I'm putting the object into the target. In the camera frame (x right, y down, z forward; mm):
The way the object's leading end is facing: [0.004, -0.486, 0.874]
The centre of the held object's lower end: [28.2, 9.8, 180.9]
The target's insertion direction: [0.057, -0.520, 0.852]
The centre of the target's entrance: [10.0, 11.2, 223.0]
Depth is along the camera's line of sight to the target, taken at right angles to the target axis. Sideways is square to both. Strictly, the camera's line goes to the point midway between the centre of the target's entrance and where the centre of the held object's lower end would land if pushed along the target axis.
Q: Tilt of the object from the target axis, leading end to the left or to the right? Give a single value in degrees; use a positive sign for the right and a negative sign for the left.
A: -3
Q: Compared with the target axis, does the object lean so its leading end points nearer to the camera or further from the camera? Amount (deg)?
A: Further, 2 degrees
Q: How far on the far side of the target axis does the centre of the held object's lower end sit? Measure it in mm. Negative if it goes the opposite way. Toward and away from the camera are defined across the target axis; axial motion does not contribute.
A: -21
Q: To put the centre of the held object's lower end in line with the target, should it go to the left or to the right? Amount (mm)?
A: Left, 22 mm
